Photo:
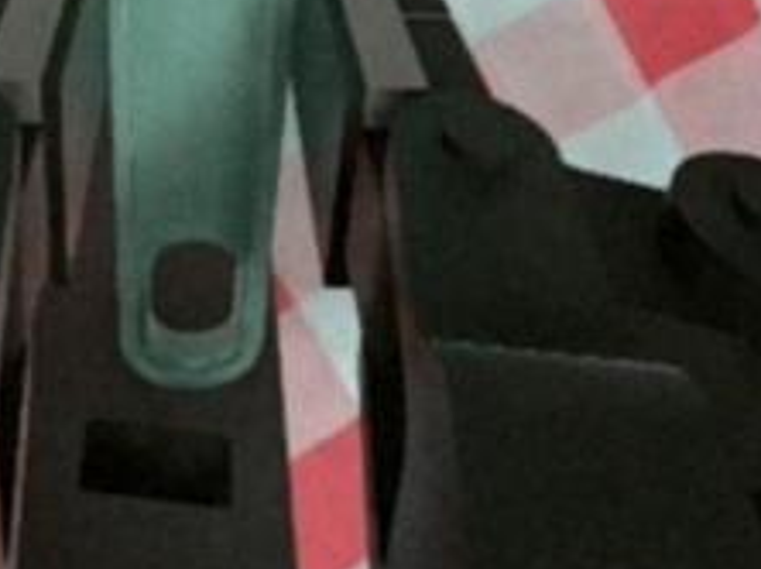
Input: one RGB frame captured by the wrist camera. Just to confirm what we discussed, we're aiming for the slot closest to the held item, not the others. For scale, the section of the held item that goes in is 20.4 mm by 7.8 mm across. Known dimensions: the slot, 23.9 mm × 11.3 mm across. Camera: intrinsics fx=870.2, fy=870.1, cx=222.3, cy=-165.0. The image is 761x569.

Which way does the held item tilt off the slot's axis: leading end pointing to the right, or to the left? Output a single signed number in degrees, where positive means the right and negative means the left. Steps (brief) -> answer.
Leading end at (190, 366)
50 mm back along its center line: (199, 85)
If it were straight, that would be at (268, 92)
The difference has a component of 68.0 px to the left
At about 7.94 px/mm, that's 68.0 / 7.94 = 8.6 mm
Its back end leans asin(8.6 / 50) = 10° that way, so its leading end points to the right
Answer: 10
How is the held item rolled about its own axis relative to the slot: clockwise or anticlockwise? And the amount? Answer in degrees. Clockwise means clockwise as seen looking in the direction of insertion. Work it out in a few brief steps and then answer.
Across its leading end, its midline runs from (154, 365) to (226, 366)
Matched to the slot, that would run from (154, 365) to (226, 366)
So it's rolled about 0°
Answer: 0°
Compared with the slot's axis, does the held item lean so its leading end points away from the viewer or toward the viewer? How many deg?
2° away
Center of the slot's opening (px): (157, 461)
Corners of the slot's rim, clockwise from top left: (86, 415), (230, 434), (232, 509), (76, 490)
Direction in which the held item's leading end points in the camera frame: [-0.04, 0.93, 0.36]
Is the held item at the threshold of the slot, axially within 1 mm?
No
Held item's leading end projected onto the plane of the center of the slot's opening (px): (161, 466)
